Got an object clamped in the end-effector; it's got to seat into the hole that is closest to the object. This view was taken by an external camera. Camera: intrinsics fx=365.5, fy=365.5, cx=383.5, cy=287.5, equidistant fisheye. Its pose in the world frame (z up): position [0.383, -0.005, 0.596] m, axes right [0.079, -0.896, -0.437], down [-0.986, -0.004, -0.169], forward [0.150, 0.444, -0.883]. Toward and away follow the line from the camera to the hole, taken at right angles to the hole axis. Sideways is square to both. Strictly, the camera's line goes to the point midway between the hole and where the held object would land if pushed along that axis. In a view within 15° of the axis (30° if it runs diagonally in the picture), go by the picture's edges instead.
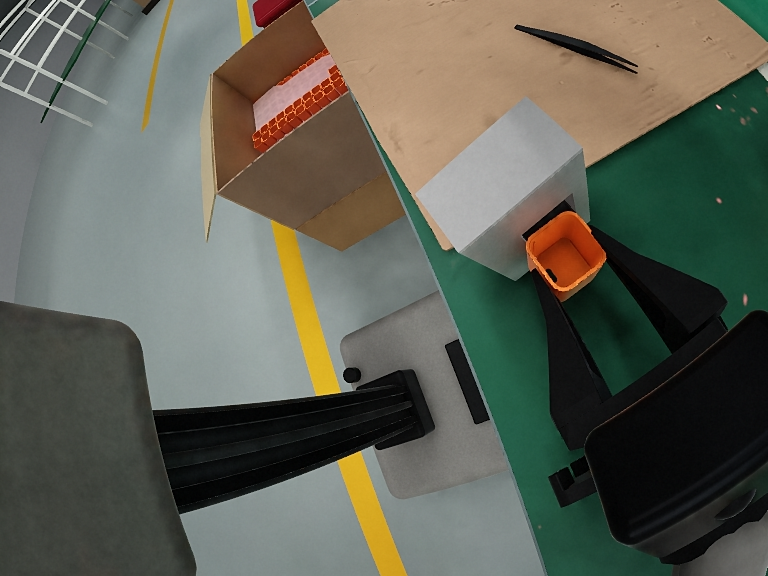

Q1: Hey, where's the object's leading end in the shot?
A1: (545,235)

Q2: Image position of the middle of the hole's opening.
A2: (551,224)

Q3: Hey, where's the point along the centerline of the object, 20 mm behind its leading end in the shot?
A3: (568,265)

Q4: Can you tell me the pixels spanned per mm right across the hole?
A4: 1.9

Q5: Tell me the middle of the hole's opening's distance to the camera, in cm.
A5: 19.5 cm

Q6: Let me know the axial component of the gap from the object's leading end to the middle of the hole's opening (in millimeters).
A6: 2.3

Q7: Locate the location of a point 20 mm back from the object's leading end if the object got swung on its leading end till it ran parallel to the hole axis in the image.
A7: (568,266)

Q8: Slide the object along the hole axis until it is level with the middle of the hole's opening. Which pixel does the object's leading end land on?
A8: (542,232)

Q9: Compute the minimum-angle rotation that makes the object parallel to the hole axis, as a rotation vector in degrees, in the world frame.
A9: [0, 0, 0]

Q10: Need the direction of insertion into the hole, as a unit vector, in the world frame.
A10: [0.80, 0.59, 0.00]

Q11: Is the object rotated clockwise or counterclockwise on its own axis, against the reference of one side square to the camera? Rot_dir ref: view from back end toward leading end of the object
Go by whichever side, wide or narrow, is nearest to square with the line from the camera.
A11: Clockwise

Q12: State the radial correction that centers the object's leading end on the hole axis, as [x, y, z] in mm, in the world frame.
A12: [3.5, -4.8, 2.8]

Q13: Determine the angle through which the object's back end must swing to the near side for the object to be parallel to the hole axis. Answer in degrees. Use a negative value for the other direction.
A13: -0.3

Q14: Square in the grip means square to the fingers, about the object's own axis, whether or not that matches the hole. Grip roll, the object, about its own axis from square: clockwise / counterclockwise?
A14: Clockwise

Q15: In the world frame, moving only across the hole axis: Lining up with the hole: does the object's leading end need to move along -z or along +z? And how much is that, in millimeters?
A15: 2.8 mm +z

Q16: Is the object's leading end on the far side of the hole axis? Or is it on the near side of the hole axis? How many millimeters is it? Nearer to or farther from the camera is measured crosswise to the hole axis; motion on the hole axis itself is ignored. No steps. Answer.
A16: 1.6 mm to the far side

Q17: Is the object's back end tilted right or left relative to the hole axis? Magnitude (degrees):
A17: 0.3° right

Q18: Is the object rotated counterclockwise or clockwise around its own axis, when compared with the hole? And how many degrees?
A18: 10.7° clockwise

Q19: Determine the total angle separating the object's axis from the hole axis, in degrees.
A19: 0.4
